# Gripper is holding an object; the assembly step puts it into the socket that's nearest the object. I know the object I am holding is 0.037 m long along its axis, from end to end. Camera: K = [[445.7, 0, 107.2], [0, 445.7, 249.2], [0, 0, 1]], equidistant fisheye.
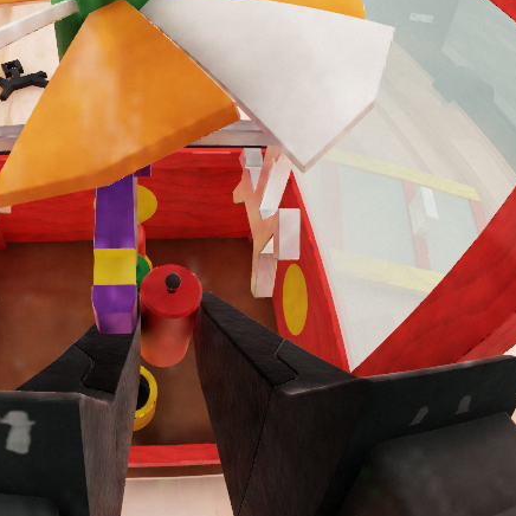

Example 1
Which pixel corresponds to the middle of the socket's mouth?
(127, 390)

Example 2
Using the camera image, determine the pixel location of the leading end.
(162, 344)

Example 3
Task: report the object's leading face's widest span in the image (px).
49

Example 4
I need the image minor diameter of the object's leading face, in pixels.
45

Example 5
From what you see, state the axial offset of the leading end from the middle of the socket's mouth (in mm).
24.3

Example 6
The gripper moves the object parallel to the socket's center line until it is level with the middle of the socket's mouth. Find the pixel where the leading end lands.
(159, 374)

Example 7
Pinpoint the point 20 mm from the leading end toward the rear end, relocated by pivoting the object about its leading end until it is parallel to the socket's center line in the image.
(166, 311)

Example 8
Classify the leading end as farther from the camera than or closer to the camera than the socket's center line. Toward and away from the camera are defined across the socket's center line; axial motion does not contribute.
Farther

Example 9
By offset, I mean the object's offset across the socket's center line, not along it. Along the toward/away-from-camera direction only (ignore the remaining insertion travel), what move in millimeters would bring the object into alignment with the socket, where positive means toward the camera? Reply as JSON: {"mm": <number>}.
{"mm": 6.1}

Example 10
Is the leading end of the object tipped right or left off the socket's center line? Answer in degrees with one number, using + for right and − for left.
-1

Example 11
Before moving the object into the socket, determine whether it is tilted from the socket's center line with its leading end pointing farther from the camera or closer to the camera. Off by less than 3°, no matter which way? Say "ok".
ok

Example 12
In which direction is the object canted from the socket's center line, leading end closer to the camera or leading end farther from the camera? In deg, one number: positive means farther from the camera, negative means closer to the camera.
+1

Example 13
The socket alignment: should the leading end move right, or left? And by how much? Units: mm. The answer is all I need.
10.3 mm left

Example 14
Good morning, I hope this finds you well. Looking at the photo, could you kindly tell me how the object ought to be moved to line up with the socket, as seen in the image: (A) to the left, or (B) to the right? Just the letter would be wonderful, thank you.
A

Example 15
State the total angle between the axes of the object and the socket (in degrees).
2
